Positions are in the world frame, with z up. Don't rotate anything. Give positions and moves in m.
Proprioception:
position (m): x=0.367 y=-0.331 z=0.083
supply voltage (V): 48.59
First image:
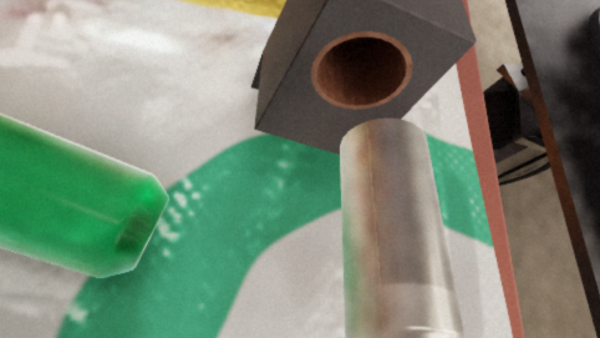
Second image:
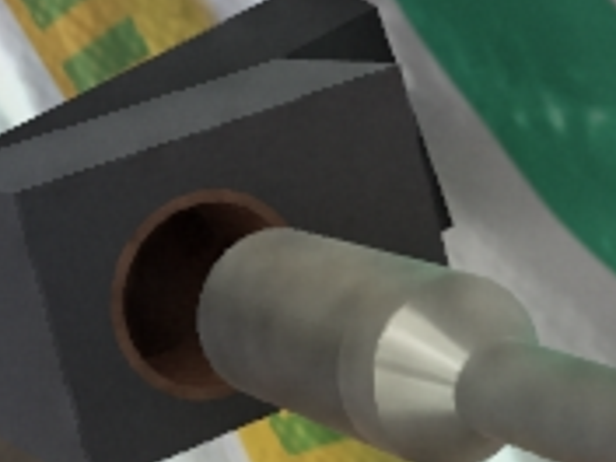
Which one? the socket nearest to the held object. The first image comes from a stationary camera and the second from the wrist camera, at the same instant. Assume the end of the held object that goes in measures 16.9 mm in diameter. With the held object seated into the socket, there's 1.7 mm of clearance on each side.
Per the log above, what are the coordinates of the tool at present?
x=0.367 y=-0.331 z=0.083

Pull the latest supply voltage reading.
48.59 V
